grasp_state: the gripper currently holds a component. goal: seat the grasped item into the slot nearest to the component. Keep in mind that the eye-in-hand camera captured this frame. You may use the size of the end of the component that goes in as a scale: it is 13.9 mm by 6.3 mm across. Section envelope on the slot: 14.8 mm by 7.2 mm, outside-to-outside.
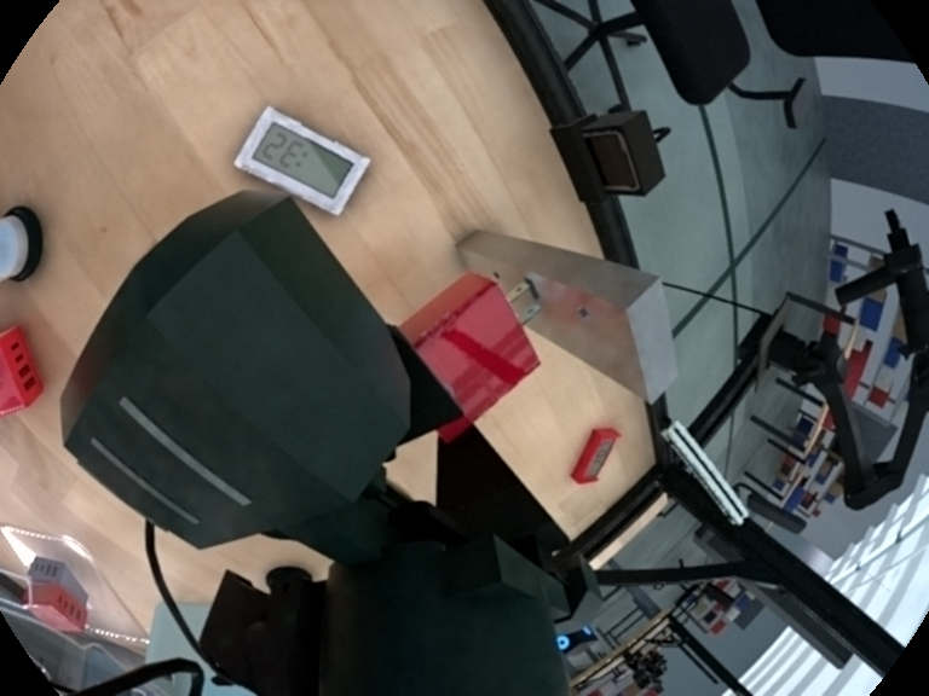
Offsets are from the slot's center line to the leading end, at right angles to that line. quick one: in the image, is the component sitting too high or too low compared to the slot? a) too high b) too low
b
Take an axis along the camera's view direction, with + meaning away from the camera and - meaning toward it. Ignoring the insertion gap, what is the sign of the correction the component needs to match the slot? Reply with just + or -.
+
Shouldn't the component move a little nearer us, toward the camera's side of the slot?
No
